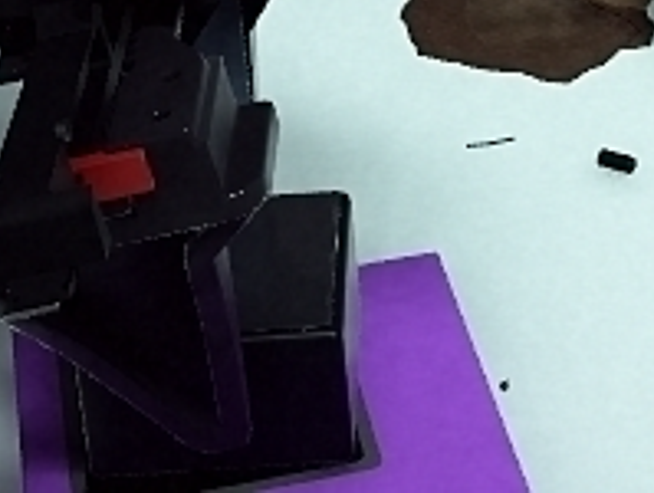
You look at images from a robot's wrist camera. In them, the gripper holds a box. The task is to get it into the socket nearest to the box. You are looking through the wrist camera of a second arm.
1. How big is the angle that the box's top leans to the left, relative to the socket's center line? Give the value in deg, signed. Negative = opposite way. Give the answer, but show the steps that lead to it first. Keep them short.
Bottom at [232, 391]
10 mm back along its center line: [228, 350]
If it were straight, that would be at [229, 349]
The difference has a component of 1.3 px to the left
At about 5.13 px/mm, that's 1.3 / 5.13 = 0.3 mm
Its top leans asin(0.3 / 10) = 2° that way, so its bottom points to the right
Answer: 2
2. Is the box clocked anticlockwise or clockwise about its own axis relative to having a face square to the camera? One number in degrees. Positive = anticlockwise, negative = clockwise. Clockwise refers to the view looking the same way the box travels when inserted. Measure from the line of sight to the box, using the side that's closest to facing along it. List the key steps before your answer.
Across its bottom, its midline runs from [107, 399] to [358, 383]
Square to the camera, that would run from [106, 412] to [357, 371]
So it's rolled about 9° clockwise
Answer: -9
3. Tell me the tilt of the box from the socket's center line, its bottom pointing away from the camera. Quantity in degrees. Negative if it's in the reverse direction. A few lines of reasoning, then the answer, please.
Bottom at [232, 391]
10 mm back along its center line: [228, 350]
If it were straight, that would be at [229, 349]
The difference has a component of 0.0 px nearer to the camera
At about 3.13 px/mm, that's 0.0 / 3.13 = 0.0 mm
Its top leans asin(0.0 / 10) = 0° that way
Answer: 0
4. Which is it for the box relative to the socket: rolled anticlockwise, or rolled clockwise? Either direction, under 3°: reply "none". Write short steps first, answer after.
Across its bottom, its midline runs from [107, 399] to [358, 383]
Matched to the socket, that would run from [106, 417] to [355, 366]
So it's rolled about 12° clockwise
Answer: Clockwise
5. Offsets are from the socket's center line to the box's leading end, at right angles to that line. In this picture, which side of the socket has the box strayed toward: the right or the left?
It has strayed toward the right.
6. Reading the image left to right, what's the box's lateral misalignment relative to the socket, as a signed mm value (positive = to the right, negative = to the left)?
+4.1 mm
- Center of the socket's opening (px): [212, 403]
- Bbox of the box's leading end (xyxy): [90, 309, 361, 482]
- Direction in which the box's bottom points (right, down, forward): [0.05, 0.93, 0.36]
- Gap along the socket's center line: 2.3 mm
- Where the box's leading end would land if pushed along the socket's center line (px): [233, 401]
